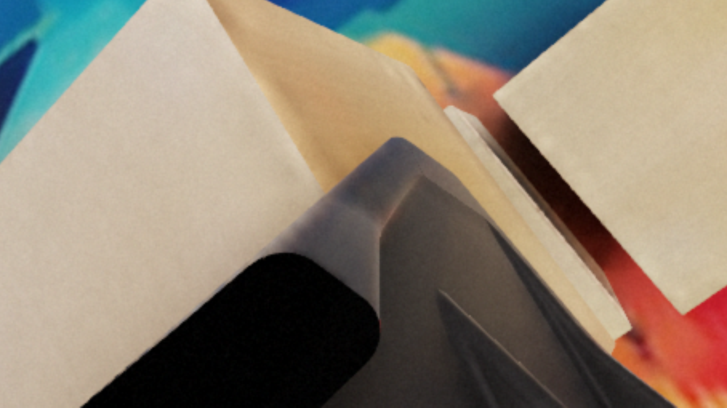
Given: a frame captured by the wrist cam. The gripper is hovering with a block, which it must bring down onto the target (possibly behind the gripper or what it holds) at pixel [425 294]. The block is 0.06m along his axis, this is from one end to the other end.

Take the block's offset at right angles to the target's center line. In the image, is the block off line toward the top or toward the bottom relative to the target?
Toward the top
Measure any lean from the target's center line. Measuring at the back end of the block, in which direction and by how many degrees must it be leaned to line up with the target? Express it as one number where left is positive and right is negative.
-12°
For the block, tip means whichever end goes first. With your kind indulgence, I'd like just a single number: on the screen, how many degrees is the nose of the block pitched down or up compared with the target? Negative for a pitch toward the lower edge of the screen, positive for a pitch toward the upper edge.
-4°
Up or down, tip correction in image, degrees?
Up 4°
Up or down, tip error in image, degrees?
Down 4°
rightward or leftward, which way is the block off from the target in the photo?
leftward
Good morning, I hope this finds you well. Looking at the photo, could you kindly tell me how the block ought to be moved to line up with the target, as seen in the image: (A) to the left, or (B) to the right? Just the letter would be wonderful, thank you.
B
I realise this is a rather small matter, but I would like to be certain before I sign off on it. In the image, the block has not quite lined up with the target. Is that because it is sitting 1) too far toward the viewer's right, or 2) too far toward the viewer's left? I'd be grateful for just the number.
2
